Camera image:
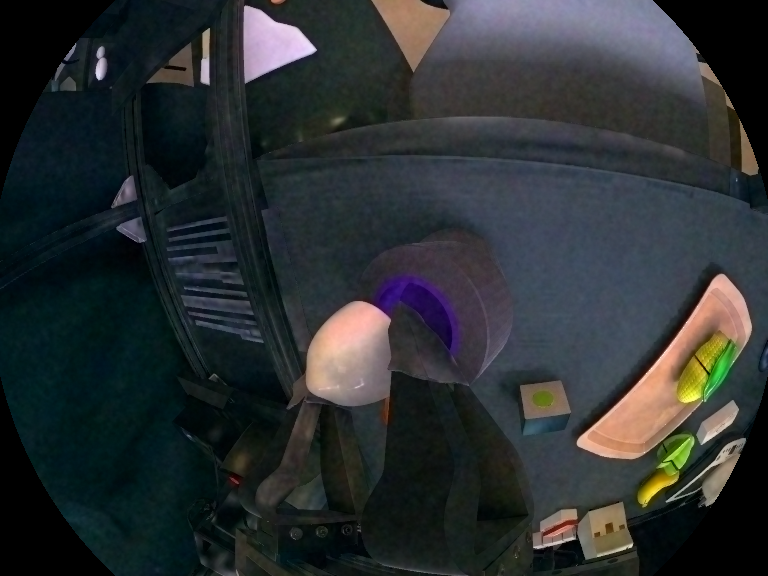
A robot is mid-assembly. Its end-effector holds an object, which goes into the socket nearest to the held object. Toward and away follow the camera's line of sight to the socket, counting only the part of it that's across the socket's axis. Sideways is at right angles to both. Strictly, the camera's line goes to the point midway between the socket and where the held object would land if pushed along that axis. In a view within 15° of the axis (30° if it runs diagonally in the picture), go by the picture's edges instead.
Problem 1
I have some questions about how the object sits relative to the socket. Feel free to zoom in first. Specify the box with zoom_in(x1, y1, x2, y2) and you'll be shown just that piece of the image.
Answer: zoom_in(310, 220, 520, 430)
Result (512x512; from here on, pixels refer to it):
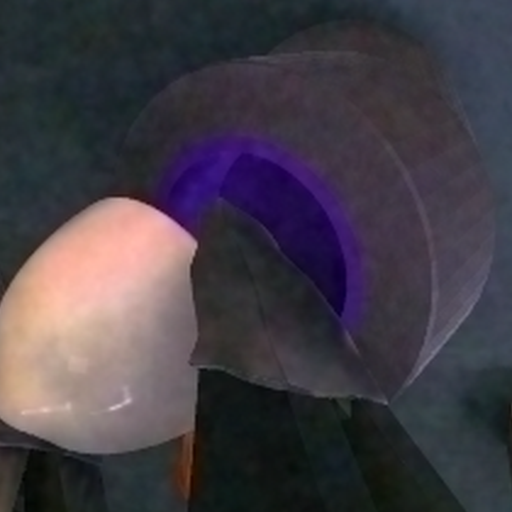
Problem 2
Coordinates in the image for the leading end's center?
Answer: (159, 306)
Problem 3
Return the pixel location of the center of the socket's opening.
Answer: (245, 263)
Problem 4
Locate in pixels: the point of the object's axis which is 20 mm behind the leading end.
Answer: (62, 368)
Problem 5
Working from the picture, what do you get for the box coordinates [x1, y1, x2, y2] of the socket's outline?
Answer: [162, 151, 346, 367]
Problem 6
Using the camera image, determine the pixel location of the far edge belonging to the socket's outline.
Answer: (175, 297)
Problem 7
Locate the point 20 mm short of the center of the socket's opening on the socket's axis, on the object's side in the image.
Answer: (168, 301)
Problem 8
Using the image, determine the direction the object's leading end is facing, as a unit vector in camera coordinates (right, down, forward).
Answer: [0.69, -0.34, 0.64]
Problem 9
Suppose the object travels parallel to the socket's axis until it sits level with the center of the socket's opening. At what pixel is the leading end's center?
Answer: (228, 272)
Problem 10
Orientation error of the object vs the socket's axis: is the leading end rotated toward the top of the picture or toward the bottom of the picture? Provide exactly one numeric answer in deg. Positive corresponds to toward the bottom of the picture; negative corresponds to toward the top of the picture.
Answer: -6
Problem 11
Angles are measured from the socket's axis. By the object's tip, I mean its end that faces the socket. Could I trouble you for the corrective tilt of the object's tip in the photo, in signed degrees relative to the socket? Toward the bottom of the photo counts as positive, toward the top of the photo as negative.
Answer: +6°
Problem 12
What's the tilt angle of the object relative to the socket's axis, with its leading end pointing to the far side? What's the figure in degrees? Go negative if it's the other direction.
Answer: -8
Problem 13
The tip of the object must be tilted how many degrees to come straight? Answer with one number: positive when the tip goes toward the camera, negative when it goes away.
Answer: -8°
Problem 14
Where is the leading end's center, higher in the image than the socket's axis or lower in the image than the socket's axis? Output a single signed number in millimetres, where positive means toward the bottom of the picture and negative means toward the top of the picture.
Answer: 0.1
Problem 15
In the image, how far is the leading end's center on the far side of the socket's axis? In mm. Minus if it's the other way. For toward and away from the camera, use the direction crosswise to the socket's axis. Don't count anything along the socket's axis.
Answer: 4.6
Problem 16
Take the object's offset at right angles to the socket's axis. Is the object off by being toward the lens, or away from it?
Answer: Away from the lens, 4.6 mm.
